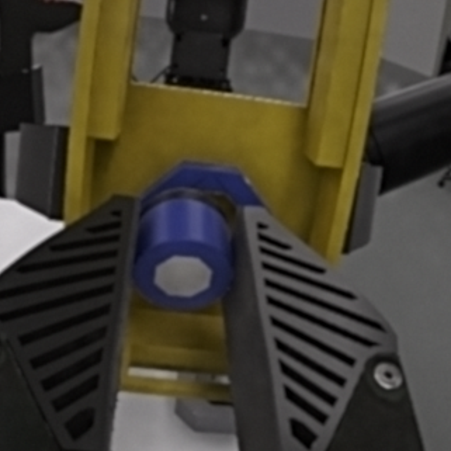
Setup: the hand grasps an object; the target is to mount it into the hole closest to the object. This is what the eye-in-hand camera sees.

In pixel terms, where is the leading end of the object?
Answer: (182, 220)
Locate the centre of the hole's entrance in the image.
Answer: (202, 234)
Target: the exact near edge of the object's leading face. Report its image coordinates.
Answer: (177, 185)
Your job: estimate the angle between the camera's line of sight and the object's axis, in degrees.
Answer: 39°
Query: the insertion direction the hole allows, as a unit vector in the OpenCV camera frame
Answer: [-0.07, -0.29, 0.96]
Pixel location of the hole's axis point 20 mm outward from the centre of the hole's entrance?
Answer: (206, 264)
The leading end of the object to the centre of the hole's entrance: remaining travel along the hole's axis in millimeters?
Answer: 10.3 mm
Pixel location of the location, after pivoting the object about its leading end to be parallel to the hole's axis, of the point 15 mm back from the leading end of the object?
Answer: (183, 242)
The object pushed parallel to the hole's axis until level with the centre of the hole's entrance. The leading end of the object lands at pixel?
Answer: (181, 207)
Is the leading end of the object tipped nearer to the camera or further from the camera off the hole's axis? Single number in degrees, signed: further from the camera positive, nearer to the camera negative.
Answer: -20
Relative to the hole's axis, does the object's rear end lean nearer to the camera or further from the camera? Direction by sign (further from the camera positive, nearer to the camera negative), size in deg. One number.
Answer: 20
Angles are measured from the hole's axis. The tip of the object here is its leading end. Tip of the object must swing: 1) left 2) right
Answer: 1
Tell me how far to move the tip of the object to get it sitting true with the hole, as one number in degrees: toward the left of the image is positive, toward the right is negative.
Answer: 2°
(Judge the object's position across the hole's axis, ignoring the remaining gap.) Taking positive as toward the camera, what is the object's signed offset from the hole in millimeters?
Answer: +8.2 mm
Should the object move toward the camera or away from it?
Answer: away
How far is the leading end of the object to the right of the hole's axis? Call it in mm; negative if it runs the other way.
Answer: -4.8
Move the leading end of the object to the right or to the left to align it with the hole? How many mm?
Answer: right, 4.8 mm
